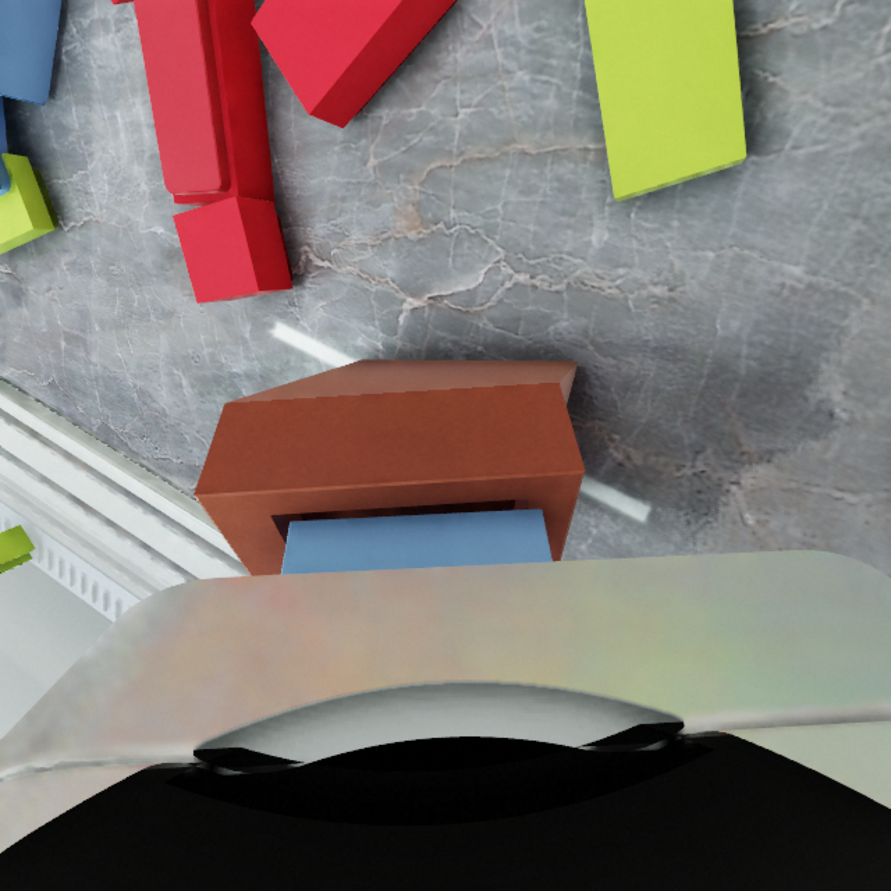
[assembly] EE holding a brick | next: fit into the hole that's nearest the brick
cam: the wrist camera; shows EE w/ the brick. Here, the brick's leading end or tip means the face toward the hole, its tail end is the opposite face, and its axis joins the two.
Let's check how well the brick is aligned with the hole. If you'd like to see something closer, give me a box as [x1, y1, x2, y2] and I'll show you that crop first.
[120, 290, 670, 840]
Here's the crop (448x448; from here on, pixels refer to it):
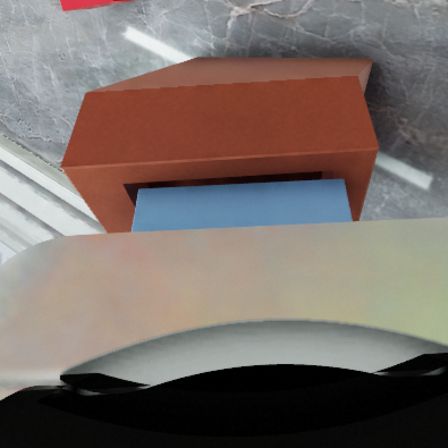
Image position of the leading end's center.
(244, 208)
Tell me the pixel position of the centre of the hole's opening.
(233, 204)
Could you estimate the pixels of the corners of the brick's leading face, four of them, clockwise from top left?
(138, 188), (344, 178), (332, 224), (159, 234)
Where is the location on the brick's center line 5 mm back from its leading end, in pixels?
(244, 221)
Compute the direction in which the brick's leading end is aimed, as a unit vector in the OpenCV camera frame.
[-0.05, -0.76, 0.64]
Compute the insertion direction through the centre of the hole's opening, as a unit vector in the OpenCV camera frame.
[-0.05, -0.75, 0.66]
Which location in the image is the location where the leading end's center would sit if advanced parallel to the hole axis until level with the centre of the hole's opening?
(244, 207)
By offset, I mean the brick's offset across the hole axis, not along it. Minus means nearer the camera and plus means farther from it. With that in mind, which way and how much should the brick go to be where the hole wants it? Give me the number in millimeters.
-1.8 mm
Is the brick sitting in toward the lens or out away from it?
out
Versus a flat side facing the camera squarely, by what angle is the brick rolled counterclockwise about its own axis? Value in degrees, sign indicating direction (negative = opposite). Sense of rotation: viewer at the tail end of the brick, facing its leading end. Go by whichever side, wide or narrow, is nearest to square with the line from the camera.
+2.3
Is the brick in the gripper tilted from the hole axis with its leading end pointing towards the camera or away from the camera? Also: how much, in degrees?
Towards, 1.2°
